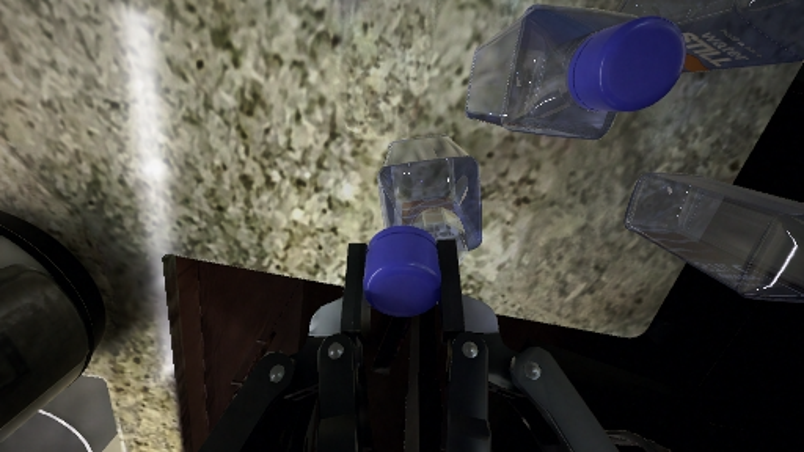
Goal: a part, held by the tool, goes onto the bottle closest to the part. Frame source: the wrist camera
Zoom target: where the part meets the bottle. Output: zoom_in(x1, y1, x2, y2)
zoom_in(320, 150, 520, 350)
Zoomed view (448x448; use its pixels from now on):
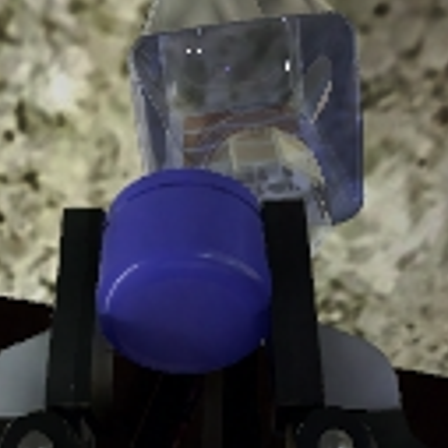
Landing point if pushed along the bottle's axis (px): [186, 222]
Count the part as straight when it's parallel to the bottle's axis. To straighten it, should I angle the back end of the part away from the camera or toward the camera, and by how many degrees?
Toward the camera, 15.5 degrees
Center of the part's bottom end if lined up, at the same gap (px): [272, 230]
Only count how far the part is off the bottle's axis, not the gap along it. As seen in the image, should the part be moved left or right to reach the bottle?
Right
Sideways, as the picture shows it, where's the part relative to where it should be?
Too far left
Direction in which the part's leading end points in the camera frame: [0.00, -0.60, 0.80]
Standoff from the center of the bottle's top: 4.8 mm
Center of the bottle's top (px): [269, 220]
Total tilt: 15.6 degrees
